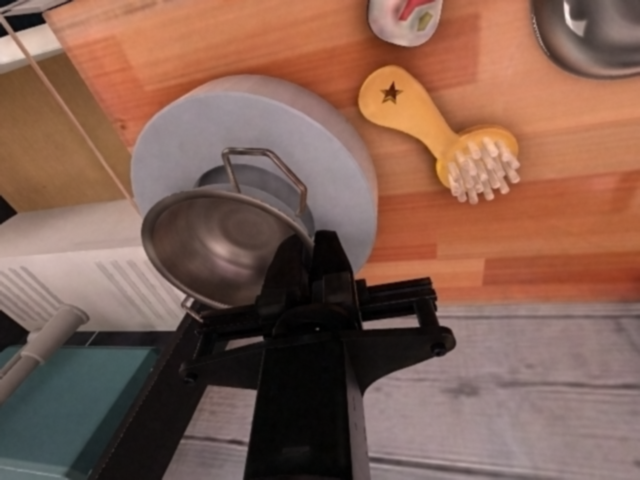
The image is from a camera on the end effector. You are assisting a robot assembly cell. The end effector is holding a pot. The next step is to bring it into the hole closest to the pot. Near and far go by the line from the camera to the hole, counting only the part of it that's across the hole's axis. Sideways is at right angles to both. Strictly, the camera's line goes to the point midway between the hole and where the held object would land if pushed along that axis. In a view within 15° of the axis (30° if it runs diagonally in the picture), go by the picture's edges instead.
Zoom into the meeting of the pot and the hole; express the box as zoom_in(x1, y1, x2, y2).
zoom_in(140, 120, 340, 320)
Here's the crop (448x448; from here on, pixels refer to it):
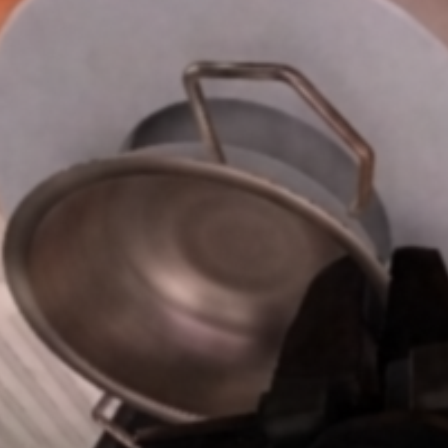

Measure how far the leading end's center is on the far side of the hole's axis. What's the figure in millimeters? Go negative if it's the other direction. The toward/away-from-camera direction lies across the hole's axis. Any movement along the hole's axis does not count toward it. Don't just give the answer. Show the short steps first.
Leading end at x=244, y=241, hole at x=250, y=230
Gap along the axis ≈ 6.0 mm
Pushed straight in, it lands at x=251, y=228
Its miss has a component of 1.9 px closer to the camera
Scale that way ≈ 2.74 px/mm
Offset = 1.9 / 2.74 = 0.7 mm
So: -0.7

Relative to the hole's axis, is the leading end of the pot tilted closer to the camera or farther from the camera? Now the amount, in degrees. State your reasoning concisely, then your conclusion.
If it were straight, the pot would be seen about 43° from end-on
It's seen about 46° from end-on
Its rear end leans 46 - 43 = 3° farther from the camera, so its leading end points closer to the camera
So: closer, 3°

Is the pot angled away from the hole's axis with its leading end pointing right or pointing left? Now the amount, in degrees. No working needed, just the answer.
left, 4°
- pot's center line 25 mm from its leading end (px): x=215, y=311
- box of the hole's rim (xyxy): [110, 98, 391, 333]
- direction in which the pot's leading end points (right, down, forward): [0.11, -0.69, 0.72]
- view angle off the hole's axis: 42°
